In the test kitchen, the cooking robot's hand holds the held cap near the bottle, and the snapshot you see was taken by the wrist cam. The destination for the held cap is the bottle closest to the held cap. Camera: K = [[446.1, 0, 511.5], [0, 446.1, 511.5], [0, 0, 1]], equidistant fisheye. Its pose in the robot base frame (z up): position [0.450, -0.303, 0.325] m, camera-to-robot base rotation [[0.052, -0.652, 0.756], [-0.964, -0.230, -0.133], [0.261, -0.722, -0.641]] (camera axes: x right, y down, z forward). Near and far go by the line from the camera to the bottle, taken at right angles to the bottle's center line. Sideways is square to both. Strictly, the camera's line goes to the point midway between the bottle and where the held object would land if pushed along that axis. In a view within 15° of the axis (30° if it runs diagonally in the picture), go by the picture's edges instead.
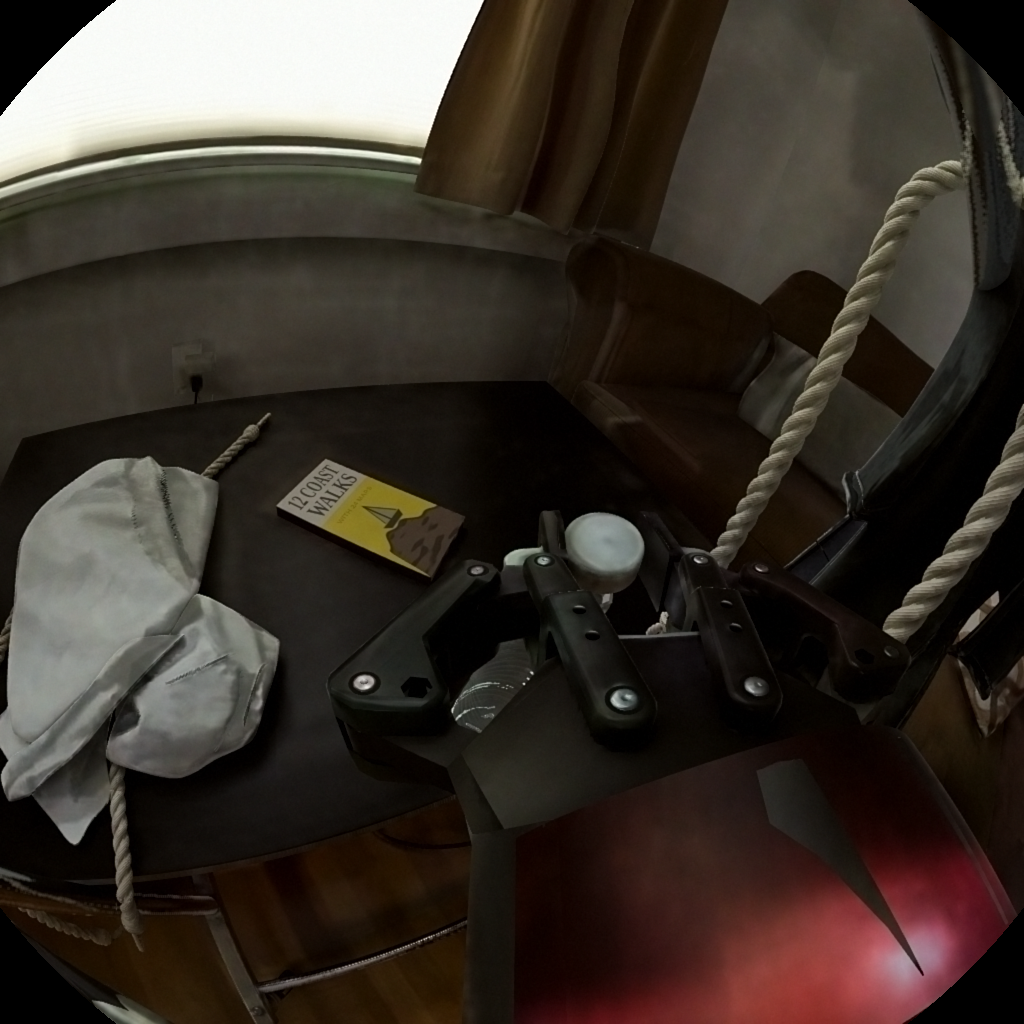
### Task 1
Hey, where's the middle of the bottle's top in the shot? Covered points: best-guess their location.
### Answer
(587, 585)
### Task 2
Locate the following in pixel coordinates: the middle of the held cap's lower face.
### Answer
(599, 561)
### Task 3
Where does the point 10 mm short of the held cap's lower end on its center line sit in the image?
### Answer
(603, 544)
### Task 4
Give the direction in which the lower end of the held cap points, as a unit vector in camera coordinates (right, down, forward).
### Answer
[0.01, 0.69, 0.73]
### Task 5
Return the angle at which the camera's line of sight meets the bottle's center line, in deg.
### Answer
46°
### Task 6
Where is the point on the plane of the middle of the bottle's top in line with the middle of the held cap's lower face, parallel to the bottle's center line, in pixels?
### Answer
(581, 592)
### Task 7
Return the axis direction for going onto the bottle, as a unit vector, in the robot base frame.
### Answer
[0.00, 0.00, -1.00]
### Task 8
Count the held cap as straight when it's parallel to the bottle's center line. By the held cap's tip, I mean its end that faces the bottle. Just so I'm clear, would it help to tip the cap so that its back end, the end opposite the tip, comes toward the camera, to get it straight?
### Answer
No
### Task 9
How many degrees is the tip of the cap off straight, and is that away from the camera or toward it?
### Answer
12°, away from the camera
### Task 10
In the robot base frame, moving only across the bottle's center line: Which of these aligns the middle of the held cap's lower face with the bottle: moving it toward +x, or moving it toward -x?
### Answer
+x
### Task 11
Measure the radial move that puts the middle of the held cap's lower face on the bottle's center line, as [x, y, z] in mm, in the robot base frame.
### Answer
[4.3, -3.2, 0.0]
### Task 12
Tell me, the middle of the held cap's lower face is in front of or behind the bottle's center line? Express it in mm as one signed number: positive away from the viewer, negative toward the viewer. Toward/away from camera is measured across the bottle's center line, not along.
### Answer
-5.3
